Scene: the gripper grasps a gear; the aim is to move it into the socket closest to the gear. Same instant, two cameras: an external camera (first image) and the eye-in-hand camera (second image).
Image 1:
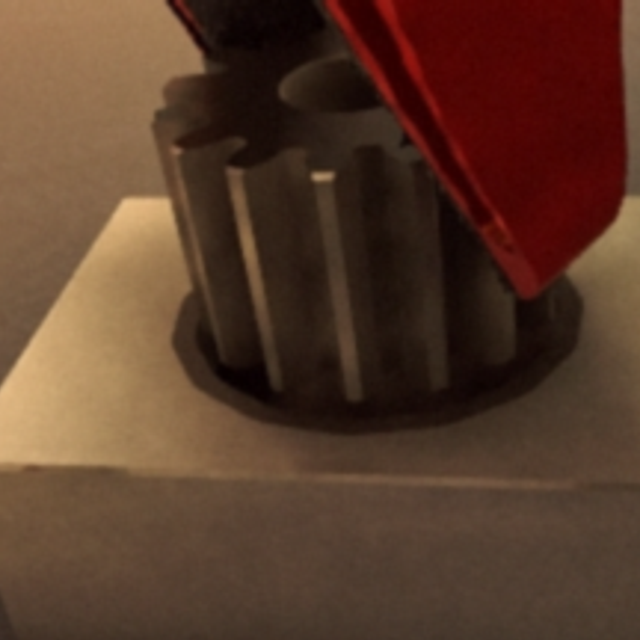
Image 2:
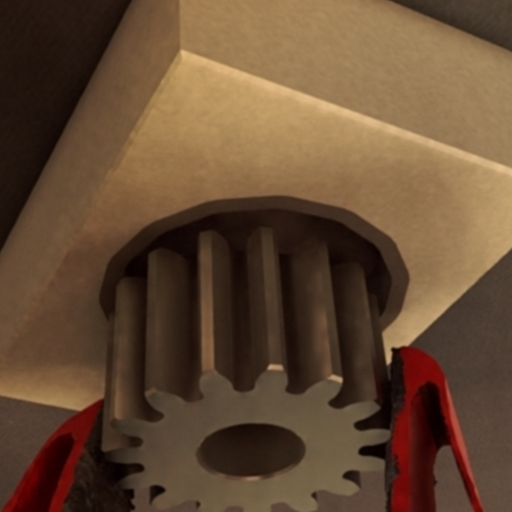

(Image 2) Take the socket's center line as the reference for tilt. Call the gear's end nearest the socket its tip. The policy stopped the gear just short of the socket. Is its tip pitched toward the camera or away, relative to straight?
Its tip is pitched away from the camera.
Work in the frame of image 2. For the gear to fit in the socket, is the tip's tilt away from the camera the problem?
Yes
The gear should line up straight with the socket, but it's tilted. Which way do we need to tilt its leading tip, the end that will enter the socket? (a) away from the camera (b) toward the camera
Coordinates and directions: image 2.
b
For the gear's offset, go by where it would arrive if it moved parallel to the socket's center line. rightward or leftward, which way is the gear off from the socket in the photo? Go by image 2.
leftward
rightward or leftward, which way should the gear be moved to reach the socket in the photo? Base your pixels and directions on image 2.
rightward
